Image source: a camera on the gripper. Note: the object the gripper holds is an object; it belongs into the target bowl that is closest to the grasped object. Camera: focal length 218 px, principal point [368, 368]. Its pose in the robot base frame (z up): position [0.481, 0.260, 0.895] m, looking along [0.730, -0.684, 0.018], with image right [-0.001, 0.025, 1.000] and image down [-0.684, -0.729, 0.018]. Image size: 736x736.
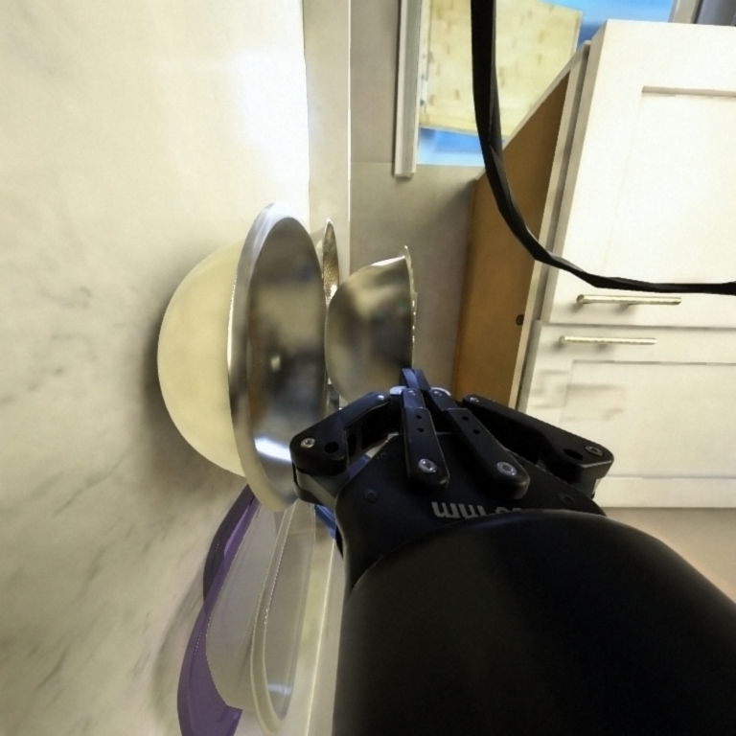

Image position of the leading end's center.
[331, 341]
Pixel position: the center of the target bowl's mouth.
[301, 360]
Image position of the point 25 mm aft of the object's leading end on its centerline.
[352, 342]
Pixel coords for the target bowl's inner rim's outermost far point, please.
[322, 357]
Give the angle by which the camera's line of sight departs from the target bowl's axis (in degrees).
74
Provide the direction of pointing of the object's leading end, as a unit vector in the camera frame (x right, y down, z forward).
[-1.00, -0.02, -0.01]
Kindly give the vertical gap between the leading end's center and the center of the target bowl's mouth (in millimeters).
32.1
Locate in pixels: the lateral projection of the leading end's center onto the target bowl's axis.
[329, 360]
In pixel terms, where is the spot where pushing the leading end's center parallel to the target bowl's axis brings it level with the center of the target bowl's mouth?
[303, 341]
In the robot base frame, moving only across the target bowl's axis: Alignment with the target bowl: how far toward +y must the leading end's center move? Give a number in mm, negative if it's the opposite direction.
-10.8
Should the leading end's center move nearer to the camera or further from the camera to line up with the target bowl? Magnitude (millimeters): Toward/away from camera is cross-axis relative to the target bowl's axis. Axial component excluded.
Unclear from this view: probably between 15.0 mm nearer and 1.0 mm further. I'd look again from closer, or from another side.
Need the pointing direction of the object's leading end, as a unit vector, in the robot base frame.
[0.01, 0.00, -1.00]
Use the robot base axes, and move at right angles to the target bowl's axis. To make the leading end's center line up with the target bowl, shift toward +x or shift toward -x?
-x
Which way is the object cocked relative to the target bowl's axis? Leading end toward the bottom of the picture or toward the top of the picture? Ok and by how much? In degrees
0°
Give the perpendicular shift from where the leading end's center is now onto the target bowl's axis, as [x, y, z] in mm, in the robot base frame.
[-21.7, -10.8, 0.0]
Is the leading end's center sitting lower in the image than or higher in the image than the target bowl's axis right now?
higher
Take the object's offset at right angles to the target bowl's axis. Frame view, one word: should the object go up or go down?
down
